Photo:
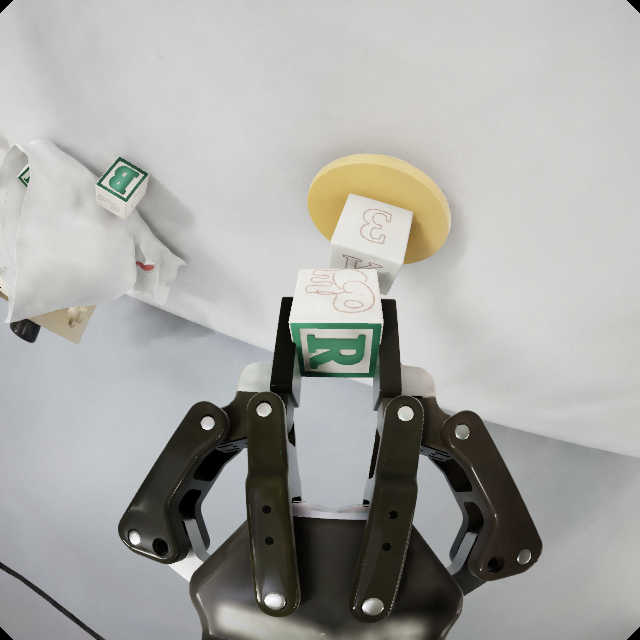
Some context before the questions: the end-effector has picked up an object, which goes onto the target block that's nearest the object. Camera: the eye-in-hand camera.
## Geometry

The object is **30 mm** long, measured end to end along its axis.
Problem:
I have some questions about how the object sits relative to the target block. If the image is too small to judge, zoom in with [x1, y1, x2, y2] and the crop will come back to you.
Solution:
[260, 200, 470, 410]
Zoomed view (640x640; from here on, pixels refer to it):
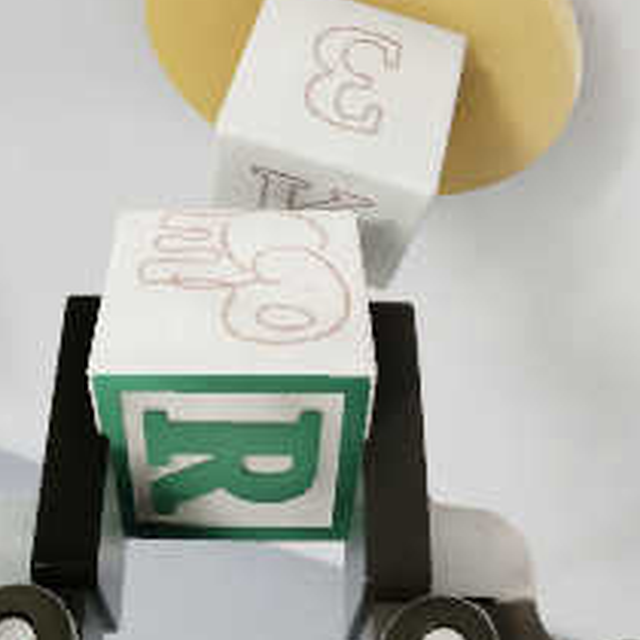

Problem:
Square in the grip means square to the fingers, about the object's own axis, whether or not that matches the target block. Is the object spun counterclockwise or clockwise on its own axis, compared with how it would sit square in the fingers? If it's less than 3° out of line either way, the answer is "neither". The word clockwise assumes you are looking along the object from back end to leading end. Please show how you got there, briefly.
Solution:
Across its leading end, its midline runs from x=129, y=297 to x=349, y=297
Square in the fingers, that would run from x=129, y=295 to x=349, y=299
So it's rolled about 1° counterclockwise
Answer: neither

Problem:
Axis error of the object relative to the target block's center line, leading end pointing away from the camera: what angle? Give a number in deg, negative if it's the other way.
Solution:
26

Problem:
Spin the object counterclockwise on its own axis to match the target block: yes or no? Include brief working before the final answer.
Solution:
Across its leading end, its midline runs from x=129, y=297 to x=349, y=297
Matched to the target block, that would run from x=129, y=283 to x=346, y=311
So it's rolled about 10° counterclockwise
Answer: no

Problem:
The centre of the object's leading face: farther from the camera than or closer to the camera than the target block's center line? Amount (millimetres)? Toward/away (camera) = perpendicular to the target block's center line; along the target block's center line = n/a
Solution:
farther, 1.0 mm
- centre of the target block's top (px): x=308, y=218
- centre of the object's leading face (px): x=239, y=297
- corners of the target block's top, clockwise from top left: x=212, y=126, x=437, y=195, x=386, y=295, x=201, y=239
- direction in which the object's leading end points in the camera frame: [0.07, -0.69, 0.72]
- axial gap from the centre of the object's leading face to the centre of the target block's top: 14.8 mm
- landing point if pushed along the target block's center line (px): x=268, y=209
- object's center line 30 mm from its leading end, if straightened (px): x=170, y=502
